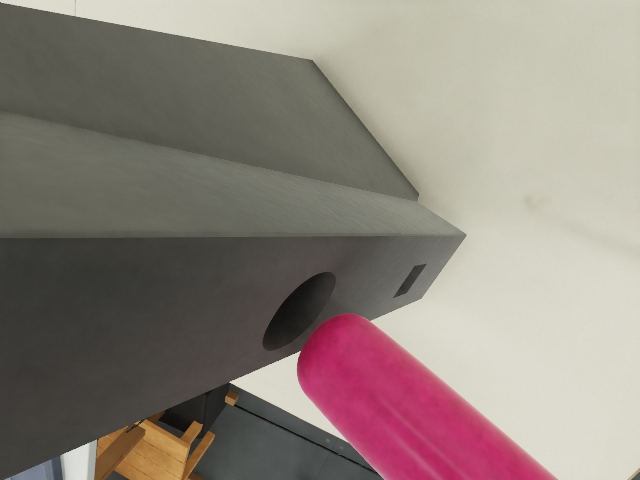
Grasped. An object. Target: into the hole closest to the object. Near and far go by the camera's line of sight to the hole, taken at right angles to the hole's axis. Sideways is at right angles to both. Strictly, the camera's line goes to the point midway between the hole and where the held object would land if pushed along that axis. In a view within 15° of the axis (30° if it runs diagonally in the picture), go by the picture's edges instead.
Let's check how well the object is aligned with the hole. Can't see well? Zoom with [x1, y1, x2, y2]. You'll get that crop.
[200, 140, 540, 480]
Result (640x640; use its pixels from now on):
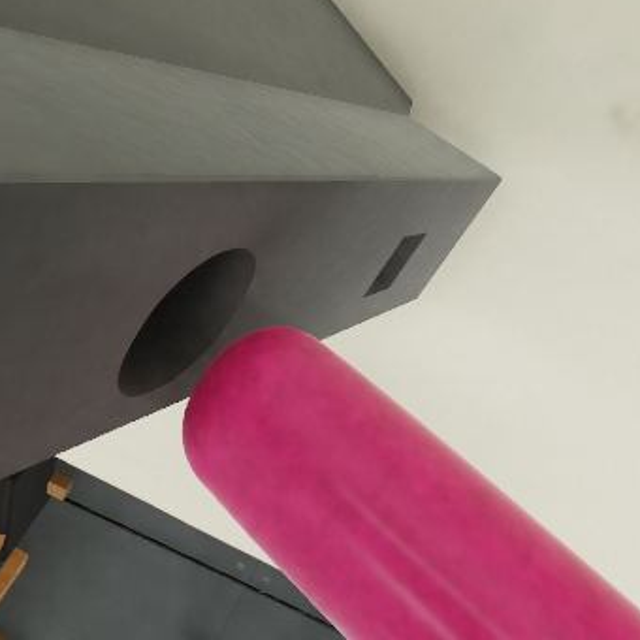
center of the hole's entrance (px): (190, 323)
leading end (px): (214, 366)
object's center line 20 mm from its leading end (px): (342, 485)
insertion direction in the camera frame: [-0.70, -0.57, 0.43]
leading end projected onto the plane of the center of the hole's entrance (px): (191, 344)
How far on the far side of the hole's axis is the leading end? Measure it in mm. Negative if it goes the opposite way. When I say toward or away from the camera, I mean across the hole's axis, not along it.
5.3
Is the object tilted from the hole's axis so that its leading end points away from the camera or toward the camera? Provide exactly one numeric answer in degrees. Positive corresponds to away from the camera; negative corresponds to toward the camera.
-1
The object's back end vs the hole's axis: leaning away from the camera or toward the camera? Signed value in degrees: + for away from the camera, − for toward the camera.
1
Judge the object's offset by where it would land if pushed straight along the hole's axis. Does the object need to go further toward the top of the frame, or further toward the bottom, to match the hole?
Further toward the top
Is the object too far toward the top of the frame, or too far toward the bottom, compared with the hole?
Too far toward the bottom
